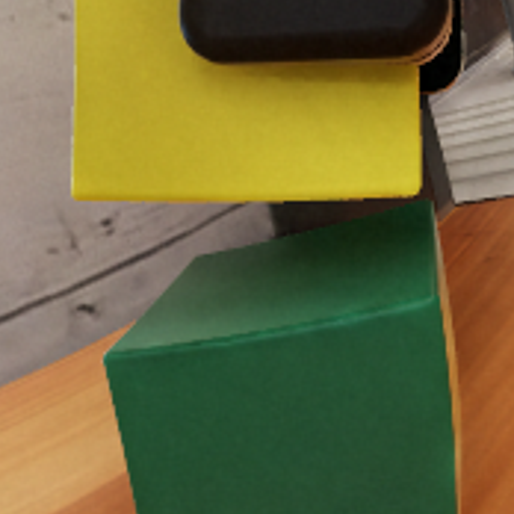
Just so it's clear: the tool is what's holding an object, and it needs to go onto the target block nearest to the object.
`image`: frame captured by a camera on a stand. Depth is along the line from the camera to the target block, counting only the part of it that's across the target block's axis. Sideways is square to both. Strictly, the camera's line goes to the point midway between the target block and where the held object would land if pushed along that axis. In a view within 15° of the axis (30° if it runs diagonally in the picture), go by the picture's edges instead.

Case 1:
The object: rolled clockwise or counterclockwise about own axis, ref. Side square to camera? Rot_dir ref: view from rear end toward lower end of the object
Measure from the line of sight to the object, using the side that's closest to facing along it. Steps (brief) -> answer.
Across its lower end, its midline runs from (116, 197) to (406, 191)
Square to the camera, that would run from (113, 197) to (404, 191)
So it's rolled about 6° clockwise
Answer: clockwise
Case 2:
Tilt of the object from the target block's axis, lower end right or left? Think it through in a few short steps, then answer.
Lower end at (258, 197)
10 mm back along its center line: (259, 93)
If it were straight, that would be at (232, 98)
The difference has a component of 26.9 px right
At about 10.15 px/mm, that's 26.9 / 10.15 = 2.7 mm
Its rear end leans asin(2.7 / 10) = 16° that way, so its lower end points left
Answer: left
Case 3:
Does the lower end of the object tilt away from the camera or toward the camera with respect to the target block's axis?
toward
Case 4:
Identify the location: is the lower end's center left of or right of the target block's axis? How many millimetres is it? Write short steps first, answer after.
Lower end at (258, 197), target block at (289, 272)
Gap along the axis ≈ 7.9 mm
Pushed straight on, it lands at (275, 273)
Its miss has a component of 13.9 px left
Scale that way ≈ 10.21 px/mm
Offset = 13.9 / 10.21 = 1.4 mm
Answer: left, 1.4 mm
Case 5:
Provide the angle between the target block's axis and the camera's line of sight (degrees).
73°
